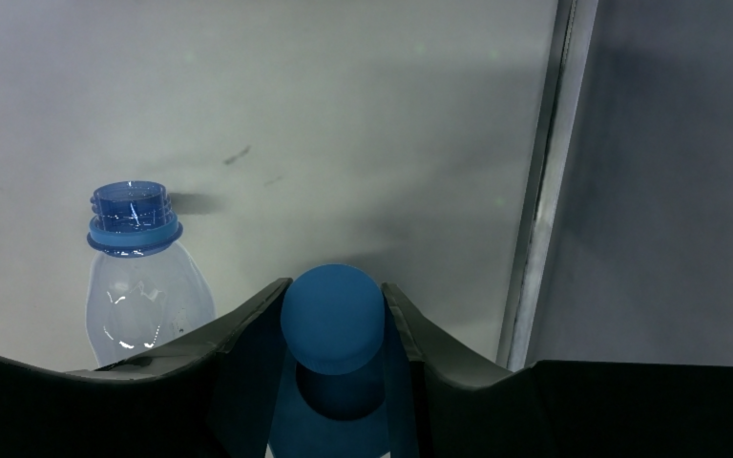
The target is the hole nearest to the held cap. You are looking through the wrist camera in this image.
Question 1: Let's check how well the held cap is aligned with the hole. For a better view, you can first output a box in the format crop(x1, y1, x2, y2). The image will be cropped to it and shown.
crop(210, 220, 440, 450)
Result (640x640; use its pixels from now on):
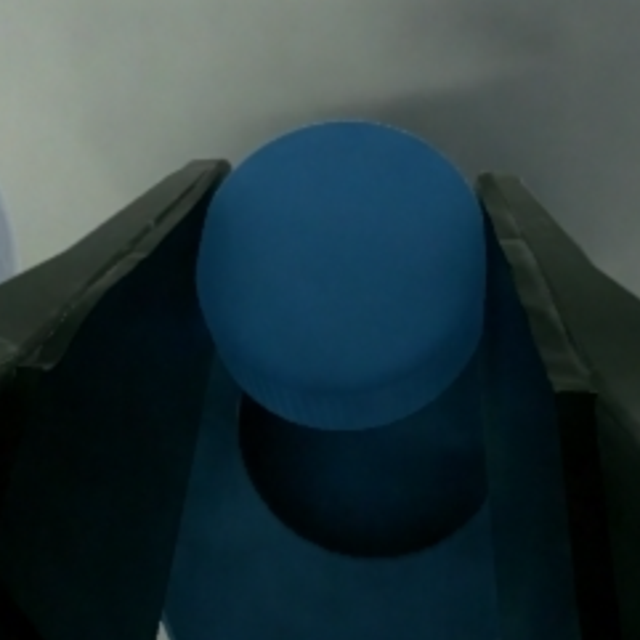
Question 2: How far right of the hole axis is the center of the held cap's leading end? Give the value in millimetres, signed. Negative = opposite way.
-6.4
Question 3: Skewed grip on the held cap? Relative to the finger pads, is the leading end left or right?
Right
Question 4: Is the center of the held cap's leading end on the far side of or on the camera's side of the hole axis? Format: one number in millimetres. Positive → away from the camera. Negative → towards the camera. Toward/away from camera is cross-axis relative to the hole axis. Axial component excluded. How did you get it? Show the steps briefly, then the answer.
Leading end at (349, 288), hole at (376, 408)
Gap along the axis ≈ 26.6 mm
Pushed straight in, it lands at (338, 359)
Its miss has a component of 40.5 px away from the camera
Scale that way ≈ 7.53 px/mm
Offset = 40.5 / 7.53 = 5.4 mm
Answer: 5.4
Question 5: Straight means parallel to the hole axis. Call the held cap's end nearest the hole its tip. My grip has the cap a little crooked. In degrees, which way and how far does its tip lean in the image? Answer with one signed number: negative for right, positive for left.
-8°
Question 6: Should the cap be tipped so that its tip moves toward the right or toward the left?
Its tip should move toward the left.
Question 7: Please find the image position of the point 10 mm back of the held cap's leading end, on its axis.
(342, 253)
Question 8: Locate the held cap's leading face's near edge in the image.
(316, 429)
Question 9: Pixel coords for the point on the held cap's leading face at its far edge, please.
(378, 166)
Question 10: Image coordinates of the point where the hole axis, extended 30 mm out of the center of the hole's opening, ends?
(396, 335)
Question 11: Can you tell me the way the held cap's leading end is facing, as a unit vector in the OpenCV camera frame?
[0.02, 0.58, 0.82]
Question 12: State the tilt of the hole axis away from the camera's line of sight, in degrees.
15
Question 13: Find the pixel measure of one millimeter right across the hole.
7.6
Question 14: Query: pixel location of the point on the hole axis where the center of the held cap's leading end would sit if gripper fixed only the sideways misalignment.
(394, 345)
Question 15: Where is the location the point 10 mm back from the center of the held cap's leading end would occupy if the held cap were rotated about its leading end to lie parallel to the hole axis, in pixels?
(354, 255)
